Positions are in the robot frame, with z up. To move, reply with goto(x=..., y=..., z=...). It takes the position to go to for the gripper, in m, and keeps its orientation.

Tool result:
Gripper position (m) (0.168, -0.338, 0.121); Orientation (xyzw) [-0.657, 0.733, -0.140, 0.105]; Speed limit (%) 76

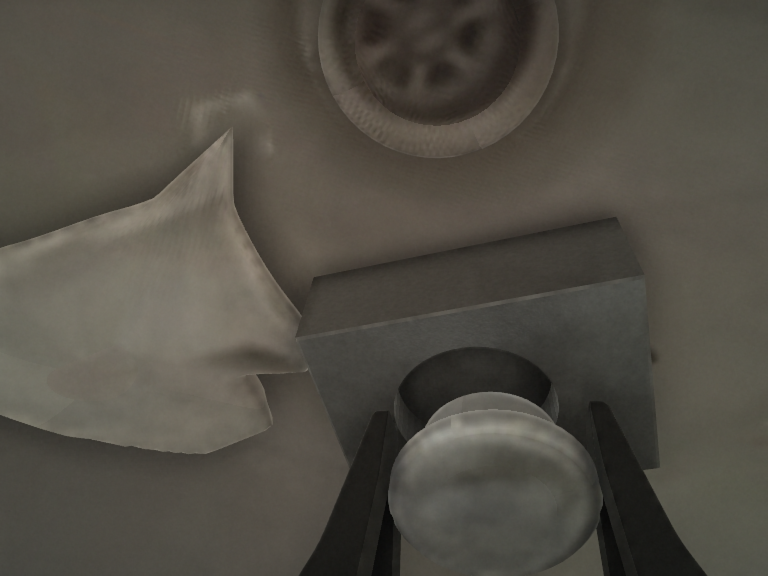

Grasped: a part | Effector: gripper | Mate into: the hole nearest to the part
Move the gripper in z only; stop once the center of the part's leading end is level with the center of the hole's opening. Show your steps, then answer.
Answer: Now at (0.168, -0.338, 0.121)
Move by (0.000, 0.000, -0.010)
x: 0.168 + 0.000 = 0.168
y: -0.338 + 0.000 = -0.338
z: 0.121 - 0.010 = 0.111
=> goto(x=0.168, y=-0.338, z=0.111)

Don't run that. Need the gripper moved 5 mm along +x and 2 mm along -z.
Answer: goto(x=0.173, y=-0.338, z=0.119)
